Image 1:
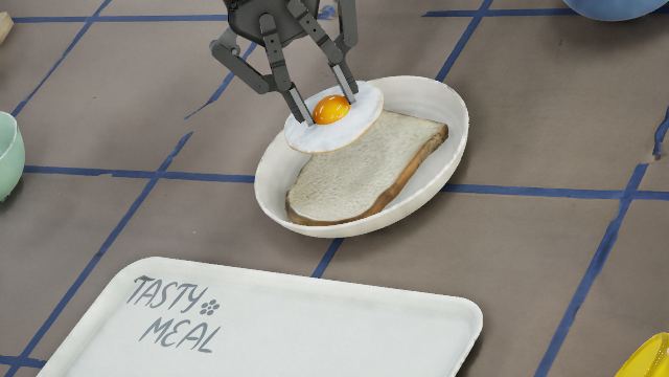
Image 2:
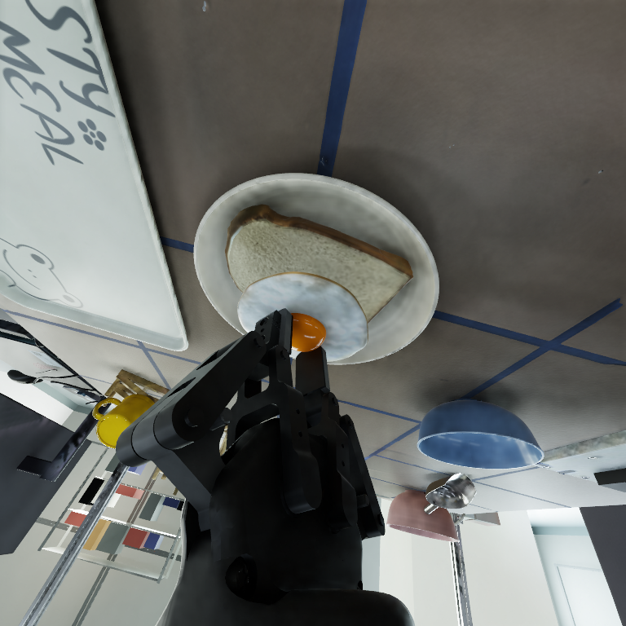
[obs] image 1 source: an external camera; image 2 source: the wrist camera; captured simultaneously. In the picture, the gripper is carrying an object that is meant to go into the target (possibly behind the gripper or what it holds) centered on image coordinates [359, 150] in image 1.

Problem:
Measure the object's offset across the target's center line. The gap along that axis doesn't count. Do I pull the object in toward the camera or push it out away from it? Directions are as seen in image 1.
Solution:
Pull it in toward the camera, 8.2 mm.

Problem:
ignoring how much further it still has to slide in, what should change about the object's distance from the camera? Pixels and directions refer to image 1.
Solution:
make it closer

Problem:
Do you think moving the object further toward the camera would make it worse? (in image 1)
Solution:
No

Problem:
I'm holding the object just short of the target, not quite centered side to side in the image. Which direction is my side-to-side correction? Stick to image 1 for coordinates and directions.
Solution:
Rightward.
